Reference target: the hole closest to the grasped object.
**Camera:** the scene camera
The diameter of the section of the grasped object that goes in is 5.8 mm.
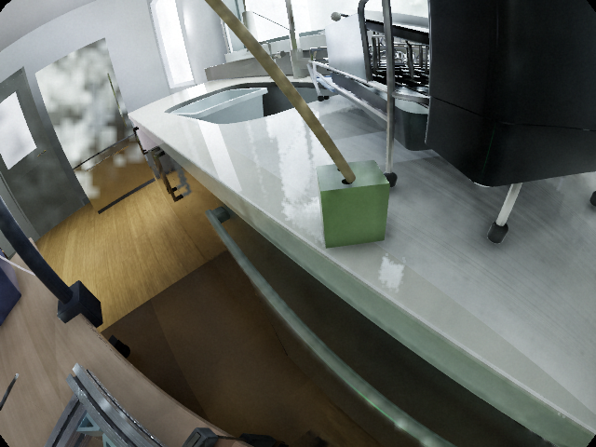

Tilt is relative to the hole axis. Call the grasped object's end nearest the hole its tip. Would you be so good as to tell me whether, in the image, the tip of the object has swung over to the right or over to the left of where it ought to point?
It has swung 26° over to the right.
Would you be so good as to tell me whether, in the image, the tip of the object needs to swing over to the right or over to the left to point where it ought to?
It needs to swing 26° over to the left.
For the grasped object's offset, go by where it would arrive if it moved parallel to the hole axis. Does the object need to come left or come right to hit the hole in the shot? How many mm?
Left, 2.8 mm
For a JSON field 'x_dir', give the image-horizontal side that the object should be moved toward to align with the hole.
left
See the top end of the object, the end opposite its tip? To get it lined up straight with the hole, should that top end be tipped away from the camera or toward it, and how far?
Away from the camera, 5 degrees.
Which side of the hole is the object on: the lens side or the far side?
the lens side
